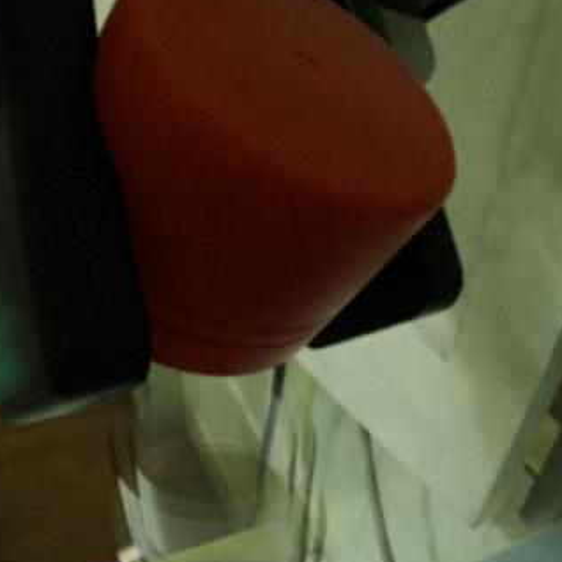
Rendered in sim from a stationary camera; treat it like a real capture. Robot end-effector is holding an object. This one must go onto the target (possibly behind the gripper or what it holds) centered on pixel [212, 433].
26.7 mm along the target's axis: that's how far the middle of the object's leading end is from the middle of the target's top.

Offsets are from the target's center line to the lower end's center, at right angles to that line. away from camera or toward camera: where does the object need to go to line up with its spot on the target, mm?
toward camera, 2 mm
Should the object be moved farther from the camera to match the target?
No
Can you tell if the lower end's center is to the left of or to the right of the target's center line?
left
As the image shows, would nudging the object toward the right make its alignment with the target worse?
No
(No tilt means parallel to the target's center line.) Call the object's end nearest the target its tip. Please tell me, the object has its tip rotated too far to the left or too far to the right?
Too far to the left.
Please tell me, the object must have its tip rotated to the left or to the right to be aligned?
To the right.
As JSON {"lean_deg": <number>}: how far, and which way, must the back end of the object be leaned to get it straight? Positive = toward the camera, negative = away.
{"lean_deg": -17}
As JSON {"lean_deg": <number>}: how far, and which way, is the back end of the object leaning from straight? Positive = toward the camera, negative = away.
{"lean_deg": 17}
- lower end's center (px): (190, 235)
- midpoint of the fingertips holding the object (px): (249, 360)
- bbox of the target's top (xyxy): [109, 361, 317, 521]
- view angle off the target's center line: 41 deg
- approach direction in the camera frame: [-0.17, 0.78, 0.60]
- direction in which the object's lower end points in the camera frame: [-0.59, 0.53, 0.61]
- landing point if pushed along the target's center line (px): (197, 419)
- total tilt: 28 deg
